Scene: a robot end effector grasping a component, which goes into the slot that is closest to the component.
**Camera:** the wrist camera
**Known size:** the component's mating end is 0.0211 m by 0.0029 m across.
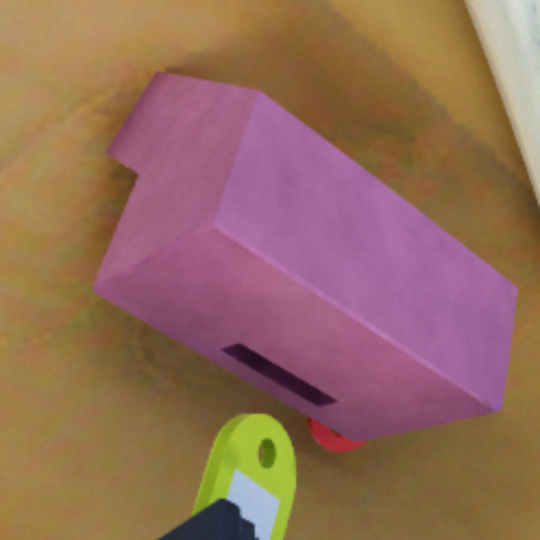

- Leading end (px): (269, 420)
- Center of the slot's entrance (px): (280, 376)
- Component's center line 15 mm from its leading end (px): (247, 499)
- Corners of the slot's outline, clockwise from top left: (219, 349), (239, 342), (339, 401), (318, 406)
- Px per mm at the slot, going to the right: 5.5
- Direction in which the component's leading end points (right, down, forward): [0.27, -0.78, 0.57]
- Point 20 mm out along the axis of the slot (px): (251, 477)
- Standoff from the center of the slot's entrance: 9.9 mm
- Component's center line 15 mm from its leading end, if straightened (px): (246, 499)
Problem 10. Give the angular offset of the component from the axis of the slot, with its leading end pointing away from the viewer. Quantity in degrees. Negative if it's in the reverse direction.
1
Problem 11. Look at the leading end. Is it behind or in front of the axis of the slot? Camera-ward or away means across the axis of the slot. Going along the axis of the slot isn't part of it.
In front
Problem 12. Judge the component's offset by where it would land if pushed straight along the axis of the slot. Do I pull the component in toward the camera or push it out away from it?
Push it out away from the camera, 2.9 mm.
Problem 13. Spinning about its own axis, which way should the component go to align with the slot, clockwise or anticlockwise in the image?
It should go anticlockwise.
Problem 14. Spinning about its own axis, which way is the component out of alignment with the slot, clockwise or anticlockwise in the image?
It's out clockwise.
